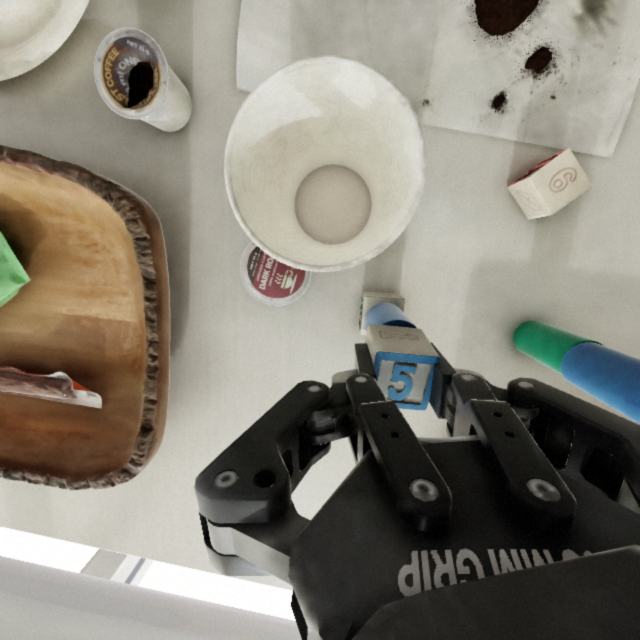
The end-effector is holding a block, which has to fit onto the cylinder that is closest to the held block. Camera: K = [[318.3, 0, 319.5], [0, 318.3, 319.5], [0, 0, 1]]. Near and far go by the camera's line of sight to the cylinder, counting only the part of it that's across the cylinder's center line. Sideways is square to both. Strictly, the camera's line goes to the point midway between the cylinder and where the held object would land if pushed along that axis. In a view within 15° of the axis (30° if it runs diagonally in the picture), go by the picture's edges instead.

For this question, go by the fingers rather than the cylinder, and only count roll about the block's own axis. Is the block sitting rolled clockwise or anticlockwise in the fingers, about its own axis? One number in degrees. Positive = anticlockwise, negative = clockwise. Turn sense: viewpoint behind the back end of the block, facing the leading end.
-7
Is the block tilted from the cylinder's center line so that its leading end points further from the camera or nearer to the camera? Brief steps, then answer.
If it were straight, the block would be seen about 19° from end-on
It's seen about 30° from end-on
Its back end leans 30 - 19 = 11° further from the camera, so its leading end points nearer to the camera
=> Nearer
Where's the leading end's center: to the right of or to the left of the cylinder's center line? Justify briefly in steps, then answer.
Leading end at (390, 351), cylinder at (397, 345)
Gap along the axis ≈ 5.2 mm
Pushed straight on, it lands at (389, 348)
Its miss has a component of 8.3 px to the left
Scale that way ≈ 1.81 px/mm
Offset = 8.3 / 1.81 = 4.6 mm
=> Left
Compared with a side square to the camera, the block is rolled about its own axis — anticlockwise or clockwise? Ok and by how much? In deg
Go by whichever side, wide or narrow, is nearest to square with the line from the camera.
29 degrees clockwise
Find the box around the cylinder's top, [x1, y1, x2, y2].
[370, 320, 423, 369]
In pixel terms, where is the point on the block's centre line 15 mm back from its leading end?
(395, 365)
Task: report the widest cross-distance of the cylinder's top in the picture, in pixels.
53
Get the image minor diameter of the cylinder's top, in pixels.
49
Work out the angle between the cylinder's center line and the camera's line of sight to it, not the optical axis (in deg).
19
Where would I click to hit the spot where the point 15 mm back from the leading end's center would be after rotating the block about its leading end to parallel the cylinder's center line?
(394, 360)
